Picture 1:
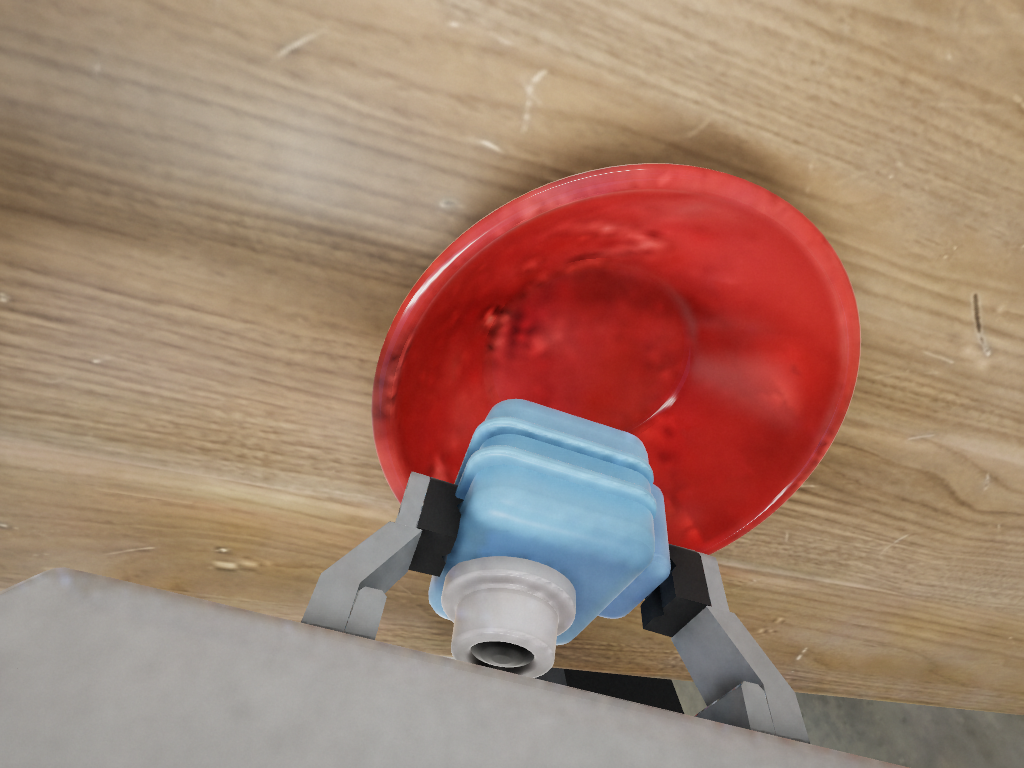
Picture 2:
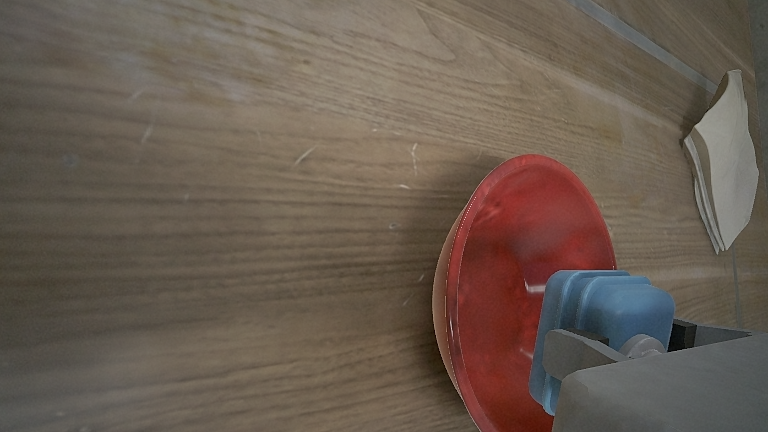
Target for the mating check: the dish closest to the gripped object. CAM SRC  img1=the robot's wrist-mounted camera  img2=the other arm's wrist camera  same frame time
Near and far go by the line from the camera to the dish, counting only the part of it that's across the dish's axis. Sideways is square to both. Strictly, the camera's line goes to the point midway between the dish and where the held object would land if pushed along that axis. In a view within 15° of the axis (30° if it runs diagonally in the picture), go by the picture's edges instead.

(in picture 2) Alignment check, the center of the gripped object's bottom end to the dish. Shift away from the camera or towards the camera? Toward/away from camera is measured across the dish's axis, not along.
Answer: away
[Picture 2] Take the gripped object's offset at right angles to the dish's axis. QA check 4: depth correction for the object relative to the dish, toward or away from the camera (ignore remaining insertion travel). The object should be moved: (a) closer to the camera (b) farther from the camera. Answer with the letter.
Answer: b
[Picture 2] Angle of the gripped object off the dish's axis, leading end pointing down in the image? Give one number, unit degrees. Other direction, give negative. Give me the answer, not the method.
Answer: -16
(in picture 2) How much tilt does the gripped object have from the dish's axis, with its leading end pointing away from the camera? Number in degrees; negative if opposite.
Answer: 6
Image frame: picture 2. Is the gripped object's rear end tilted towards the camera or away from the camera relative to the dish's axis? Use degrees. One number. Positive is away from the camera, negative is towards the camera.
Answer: -6
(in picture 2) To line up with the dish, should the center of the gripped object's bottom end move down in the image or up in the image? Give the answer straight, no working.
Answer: up
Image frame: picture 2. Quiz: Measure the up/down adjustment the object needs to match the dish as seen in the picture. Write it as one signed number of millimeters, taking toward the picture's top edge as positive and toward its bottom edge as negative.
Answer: +14 mm
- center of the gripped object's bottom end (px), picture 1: [540, 475]
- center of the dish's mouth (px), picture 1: [622, 423]
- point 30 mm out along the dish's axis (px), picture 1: [651, 481]
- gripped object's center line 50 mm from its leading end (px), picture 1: [524, 648]
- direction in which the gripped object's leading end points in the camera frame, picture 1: [0.11, -0.67, 0.74]
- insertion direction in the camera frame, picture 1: [-0.11, -0.50, 0.86]
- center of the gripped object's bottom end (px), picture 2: [565, 330]
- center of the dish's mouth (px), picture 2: [553, 301]
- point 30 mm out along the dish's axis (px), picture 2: [607, 305]
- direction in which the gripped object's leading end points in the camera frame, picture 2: [-0.50, -0.17, 0.85]
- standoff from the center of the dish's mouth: 24 mm
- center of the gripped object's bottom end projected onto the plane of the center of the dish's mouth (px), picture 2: [521, 326]
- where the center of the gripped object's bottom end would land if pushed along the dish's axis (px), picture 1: [528, 429]
